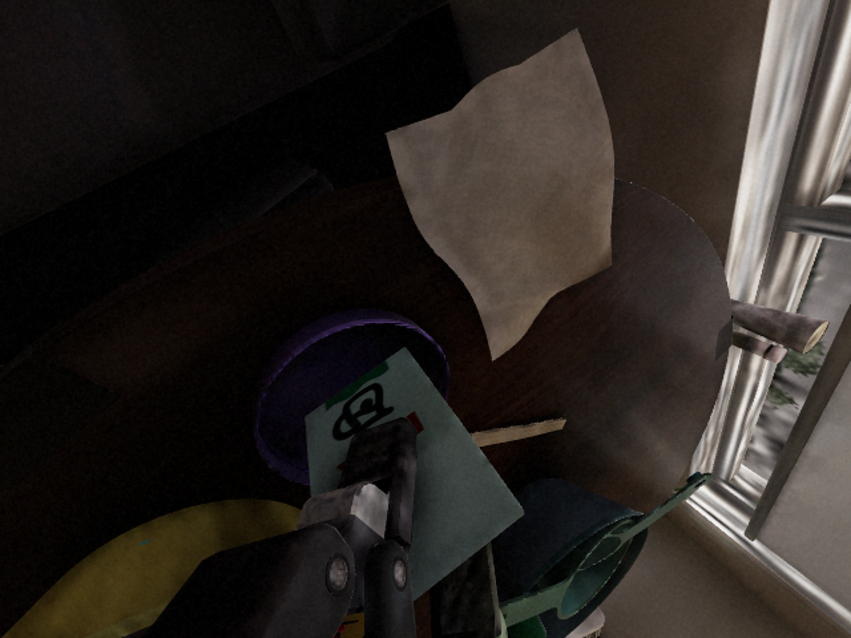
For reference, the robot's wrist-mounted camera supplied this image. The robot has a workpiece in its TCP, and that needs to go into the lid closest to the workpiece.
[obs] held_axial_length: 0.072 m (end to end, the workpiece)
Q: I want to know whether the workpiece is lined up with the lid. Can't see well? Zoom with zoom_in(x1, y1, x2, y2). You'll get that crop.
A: zoom_in(90, 228, 500, 638)
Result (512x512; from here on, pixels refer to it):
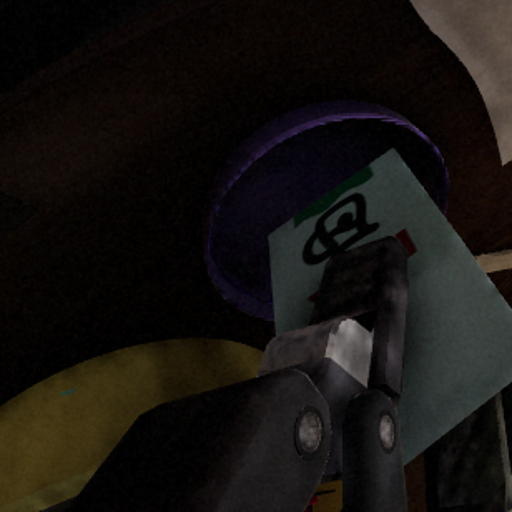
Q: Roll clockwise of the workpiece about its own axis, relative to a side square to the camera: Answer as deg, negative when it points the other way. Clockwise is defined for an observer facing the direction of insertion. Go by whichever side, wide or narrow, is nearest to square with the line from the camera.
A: -13
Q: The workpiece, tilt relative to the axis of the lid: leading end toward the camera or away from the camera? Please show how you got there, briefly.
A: If it were straight, the workpiece would be seen about 46° from end-on
It's seen about 38° from end-on
Its back end leans 46 - 38 = 8° toward the camera, so its leading end points away from the camera
Answer: away
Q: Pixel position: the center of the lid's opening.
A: (342, 227)
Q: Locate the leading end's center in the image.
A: (370, 235)
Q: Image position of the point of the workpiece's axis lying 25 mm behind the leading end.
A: (389, 281)
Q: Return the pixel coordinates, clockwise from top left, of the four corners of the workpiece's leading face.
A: (266, 234), (393, 145), (457, 236), (349, 316)
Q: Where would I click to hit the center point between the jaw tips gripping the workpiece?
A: (418, 302)
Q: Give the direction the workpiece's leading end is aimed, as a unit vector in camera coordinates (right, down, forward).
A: [-0.34, -0.33, 0.88]
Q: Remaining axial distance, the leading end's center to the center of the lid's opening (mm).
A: 10.3 mm
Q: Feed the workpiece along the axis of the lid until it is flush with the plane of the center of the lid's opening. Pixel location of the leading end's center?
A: (360, 218)
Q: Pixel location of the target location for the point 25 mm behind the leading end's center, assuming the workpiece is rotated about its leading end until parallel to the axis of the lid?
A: (399, 285)
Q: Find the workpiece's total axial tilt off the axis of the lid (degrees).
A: 10°
